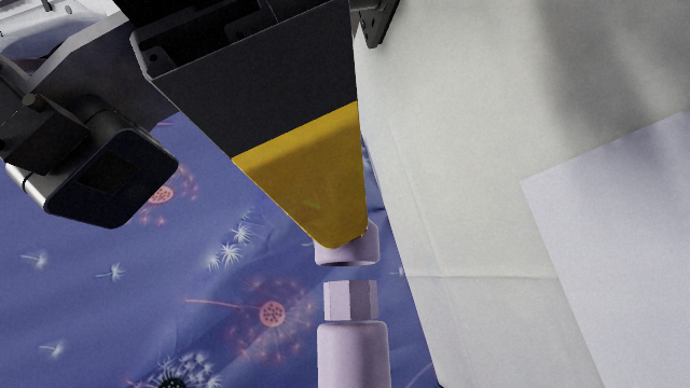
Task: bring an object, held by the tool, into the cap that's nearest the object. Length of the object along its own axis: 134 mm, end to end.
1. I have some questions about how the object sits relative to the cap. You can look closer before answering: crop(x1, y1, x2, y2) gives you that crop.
crop(260, 208, 440, 388)
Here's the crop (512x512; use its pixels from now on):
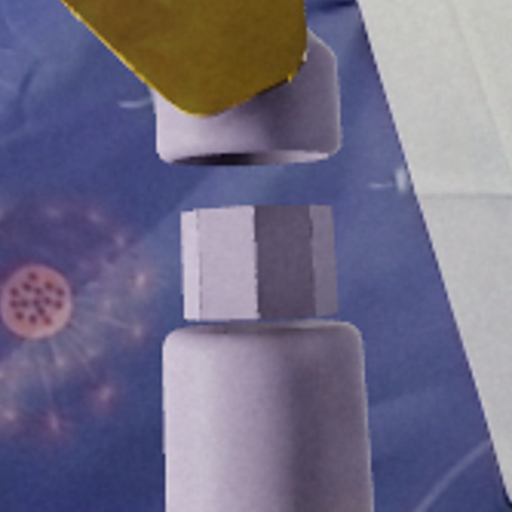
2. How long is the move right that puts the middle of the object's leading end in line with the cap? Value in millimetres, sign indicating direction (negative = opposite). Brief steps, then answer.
Leading end at (256, 209), cap at (249, 158)
Gap along the axis ≈ 5.9 mm
Pushed straight in, it lands at (254, 156)
Its miss has a component of 4.5 px right
Scale that way ≈ 8.68 px/mm
Offset = 4.5 / 8.68 = 0.5 mm
So: -0.5
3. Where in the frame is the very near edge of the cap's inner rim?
(249, 151)
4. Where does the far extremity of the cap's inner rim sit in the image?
(250, 165)
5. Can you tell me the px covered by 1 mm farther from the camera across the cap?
0.8
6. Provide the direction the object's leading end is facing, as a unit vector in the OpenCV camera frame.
[-0.04, -0.96, 0.29]
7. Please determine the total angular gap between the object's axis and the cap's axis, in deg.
1
